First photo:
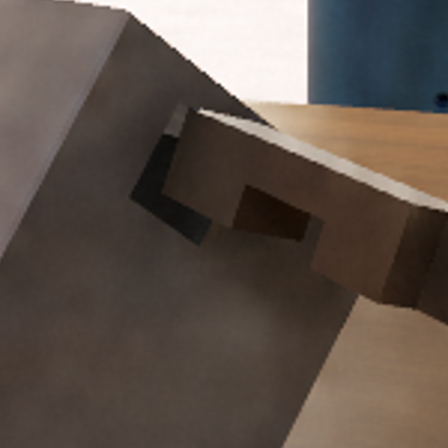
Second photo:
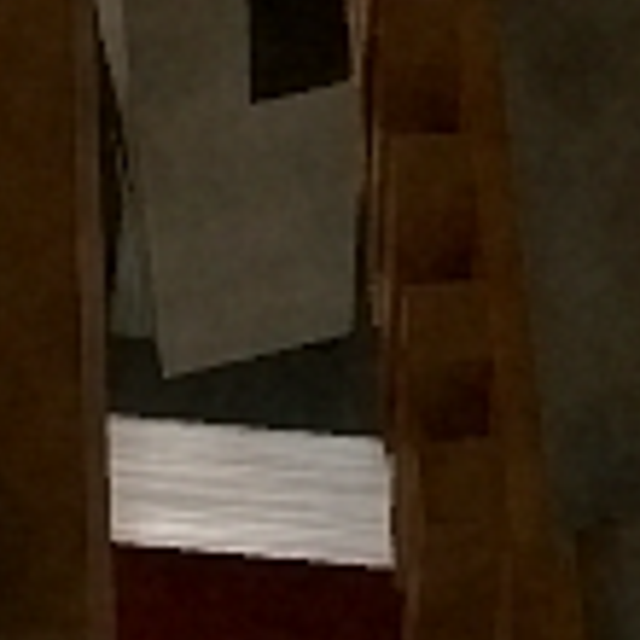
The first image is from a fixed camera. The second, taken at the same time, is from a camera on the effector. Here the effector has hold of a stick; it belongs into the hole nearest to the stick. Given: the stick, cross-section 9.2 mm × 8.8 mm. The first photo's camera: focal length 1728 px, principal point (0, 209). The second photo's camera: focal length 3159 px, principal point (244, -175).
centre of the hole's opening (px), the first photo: (189, 175)
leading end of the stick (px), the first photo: (210, 157)
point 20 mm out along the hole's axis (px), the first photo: (334, 214)
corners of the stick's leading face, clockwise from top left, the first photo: (188, 106), (258, 122), (230, 206), (161, 193)
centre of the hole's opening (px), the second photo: (233, 235)
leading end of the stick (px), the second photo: (236, 270)
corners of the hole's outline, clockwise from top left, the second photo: (132, 120), (354, 139), (337, 353), (109, 333)
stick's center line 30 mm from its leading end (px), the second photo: (224, 13)
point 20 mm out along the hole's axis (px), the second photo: (226, 127)
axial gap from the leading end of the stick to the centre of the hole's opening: 2.0 mm
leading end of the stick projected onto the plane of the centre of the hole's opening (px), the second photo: (236, 279)
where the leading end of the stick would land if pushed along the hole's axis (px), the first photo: (197, 154)
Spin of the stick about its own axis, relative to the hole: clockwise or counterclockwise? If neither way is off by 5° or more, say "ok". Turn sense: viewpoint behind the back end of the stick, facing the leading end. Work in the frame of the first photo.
counterclockwise
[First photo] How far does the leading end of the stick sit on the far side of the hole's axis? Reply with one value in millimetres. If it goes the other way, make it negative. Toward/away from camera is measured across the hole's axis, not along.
0.3
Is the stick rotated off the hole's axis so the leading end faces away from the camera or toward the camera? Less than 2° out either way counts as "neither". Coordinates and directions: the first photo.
neither
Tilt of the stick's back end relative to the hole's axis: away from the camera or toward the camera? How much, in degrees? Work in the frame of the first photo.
toward, 1.2°
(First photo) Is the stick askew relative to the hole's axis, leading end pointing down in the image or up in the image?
up
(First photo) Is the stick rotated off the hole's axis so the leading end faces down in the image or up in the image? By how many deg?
up, 7.0°
